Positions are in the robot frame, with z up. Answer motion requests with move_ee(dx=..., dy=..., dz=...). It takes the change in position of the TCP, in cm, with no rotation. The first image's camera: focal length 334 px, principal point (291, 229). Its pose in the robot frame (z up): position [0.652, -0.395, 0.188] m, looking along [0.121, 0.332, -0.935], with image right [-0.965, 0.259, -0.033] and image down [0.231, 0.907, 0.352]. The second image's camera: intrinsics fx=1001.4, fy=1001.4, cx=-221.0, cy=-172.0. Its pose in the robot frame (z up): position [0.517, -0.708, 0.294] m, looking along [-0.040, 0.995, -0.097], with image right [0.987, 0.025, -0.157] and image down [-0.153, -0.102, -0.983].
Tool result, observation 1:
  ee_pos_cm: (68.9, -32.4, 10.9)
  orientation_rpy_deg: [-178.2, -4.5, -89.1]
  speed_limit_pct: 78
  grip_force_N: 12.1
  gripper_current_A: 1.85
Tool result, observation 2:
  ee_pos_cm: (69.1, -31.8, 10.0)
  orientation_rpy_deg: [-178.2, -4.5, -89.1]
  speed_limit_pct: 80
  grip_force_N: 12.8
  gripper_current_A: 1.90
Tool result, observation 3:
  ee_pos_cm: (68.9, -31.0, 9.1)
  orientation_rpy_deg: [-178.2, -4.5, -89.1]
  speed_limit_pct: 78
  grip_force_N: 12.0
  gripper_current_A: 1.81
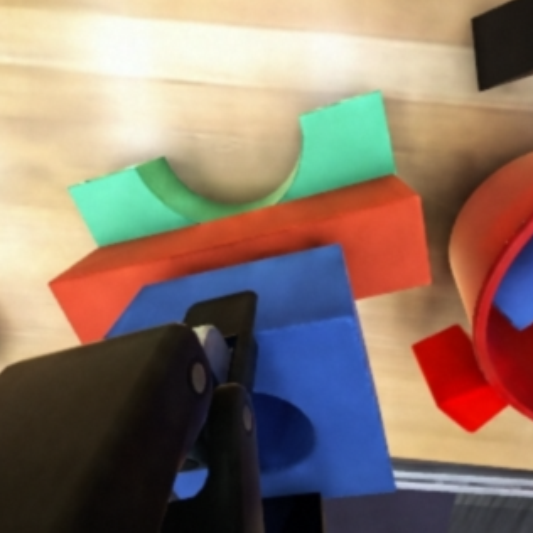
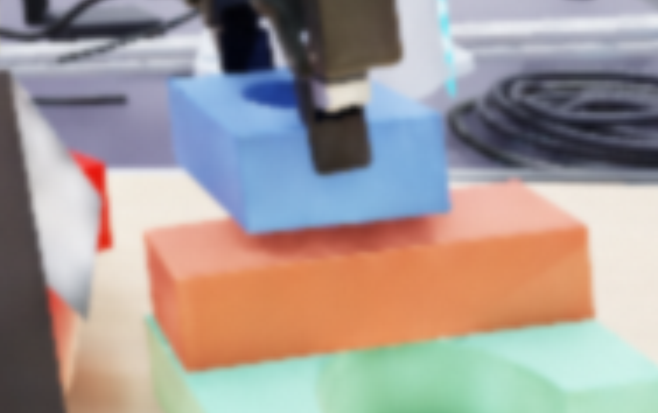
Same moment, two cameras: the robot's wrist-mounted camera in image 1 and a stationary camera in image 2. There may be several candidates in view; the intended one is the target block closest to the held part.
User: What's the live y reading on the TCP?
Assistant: -31.0

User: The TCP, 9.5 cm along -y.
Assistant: move_ee(dx=0.0, dy=-9.5, dz=0.0)

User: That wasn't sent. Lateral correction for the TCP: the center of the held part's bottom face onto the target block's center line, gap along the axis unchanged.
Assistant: move_ee(dx=0.6, dy=-2.5, dz=0.0)

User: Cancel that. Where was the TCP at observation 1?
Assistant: (68.9, -32.4, 10.9)
